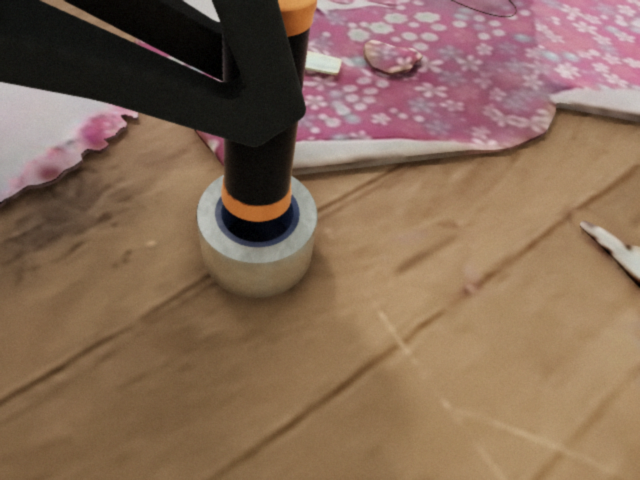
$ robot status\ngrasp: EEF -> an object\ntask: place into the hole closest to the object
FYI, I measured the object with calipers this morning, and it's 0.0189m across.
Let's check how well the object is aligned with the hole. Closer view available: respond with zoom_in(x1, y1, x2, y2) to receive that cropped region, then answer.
zoom_in(160, 100, 320, 260)
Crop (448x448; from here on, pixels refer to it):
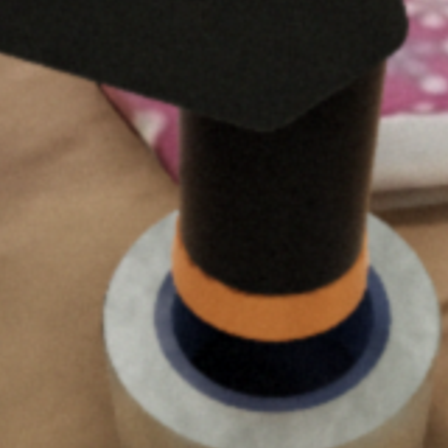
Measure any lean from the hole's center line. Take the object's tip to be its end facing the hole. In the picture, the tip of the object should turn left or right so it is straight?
right
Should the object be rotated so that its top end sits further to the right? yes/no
no
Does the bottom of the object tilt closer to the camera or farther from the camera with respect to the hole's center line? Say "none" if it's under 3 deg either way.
closer
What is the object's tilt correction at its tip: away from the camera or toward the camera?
The tip needs 7° away from the camera.
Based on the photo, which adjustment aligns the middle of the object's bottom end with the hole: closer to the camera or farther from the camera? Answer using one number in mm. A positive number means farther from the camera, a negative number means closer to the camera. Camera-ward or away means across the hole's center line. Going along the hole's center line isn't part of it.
-0.2
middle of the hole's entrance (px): (273, 313)
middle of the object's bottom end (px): (270, 272)
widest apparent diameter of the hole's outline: 202 px
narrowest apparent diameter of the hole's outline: 162 px
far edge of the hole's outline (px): (273, 234)
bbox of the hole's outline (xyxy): [171, 235, 373, 397]
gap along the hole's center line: 6.6 mm
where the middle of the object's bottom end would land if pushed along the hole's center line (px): (270, 311)
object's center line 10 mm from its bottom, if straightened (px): (269, 205)
